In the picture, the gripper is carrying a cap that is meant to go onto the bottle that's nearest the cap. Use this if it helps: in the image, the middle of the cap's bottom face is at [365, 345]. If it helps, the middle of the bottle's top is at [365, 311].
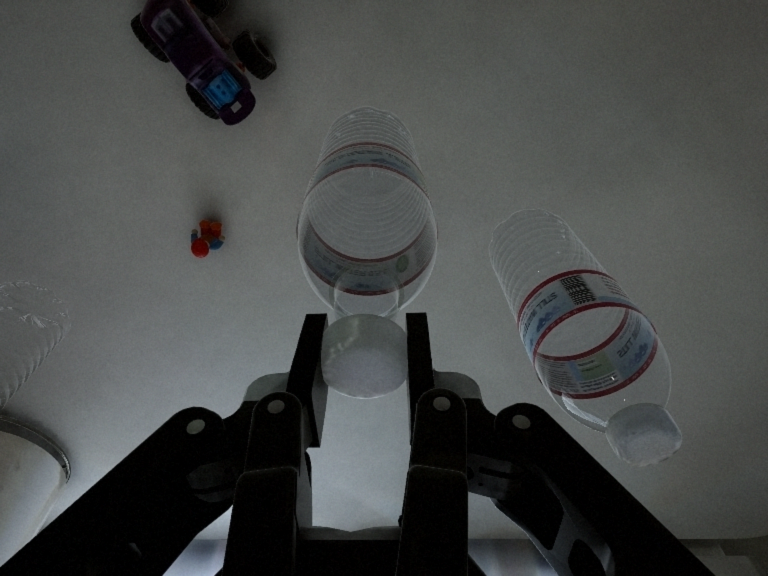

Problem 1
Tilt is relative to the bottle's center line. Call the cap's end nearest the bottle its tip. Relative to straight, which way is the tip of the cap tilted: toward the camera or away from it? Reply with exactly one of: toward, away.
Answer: toward

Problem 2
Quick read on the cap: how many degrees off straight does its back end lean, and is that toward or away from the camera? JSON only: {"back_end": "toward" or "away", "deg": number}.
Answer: {"back_end": "away", "deg": 7.4}

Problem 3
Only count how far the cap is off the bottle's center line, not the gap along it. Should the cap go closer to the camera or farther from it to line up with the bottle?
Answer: Closer

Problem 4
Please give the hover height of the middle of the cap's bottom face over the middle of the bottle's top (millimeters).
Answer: 15.4 mm

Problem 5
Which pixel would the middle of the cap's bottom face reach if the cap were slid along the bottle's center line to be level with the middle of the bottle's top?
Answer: [366, 317]
